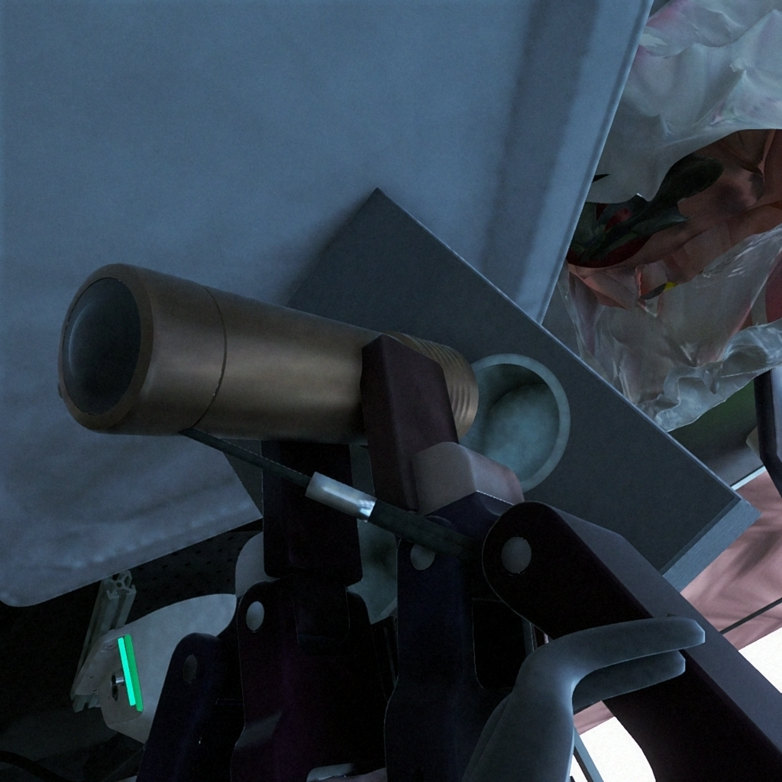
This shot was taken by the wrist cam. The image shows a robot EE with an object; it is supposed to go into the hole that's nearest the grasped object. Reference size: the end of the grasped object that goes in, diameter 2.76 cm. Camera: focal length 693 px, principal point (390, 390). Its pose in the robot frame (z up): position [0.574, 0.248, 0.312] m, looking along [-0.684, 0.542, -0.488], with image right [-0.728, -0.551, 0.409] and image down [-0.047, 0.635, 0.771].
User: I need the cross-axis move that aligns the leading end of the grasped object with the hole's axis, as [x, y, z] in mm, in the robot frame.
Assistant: [-2.5, -8.6, 12.8]

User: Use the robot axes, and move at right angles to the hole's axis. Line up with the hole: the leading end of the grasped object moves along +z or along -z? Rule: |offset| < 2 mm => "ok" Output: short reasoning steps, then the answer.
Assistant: Move toward the bottom of the picture ≈ -0.7 mm, along [0.24, 0.81, 0.54]
Move to the far side ≈ -15.6 mm, along [0.15, 0.52, -0.84]
z: -0.7 × 0.54 + -15.6 × -0.84 = 12.7 mm
So: +z

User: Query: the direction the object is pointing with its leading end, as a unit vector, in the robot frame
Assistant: [-0.98, 0.17, -0.08]

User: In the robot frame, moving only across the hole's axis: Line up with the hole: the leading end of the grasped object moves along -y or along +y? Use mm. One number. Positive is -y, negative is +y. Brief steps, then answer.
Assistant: Move toward the bottom of the picture ≈ -0.7 mm, along [0.24, 0.81, 0.54]
Move to the far side ≈ -15.6 mm, along [0.15, 0.52, -0.84]
y: -0.7 × 0.81 + -15.6 × 0.52 = -8.7 mm
So: 8.7

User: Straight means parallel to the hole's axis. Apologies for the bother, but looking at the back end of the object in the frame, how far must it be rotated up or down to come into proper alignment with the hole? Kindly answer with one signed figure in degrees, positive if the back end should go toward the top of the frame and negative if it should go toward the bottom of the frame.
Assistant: +8°

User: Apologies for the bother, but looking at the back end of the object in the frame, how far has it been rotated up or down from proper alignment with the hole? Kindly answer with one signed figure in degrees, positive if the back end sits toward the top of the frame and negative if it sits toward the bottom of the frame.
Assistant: -8°

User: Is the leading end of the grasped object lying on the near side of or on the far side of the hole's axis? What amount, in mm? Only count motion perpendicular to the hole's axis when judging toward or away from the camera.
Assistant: 15.6 mm to the far side
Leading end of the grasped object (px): (431, 398)
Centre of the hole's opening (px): (498, 424)
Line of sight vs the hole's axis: 27 degrees
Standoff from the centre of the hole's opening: 8.8 mm
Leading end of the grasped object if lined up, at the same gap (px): (483, 417)
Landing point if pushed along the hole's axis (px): (448, 405)
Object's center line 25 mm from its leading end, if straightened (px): (376, 374)
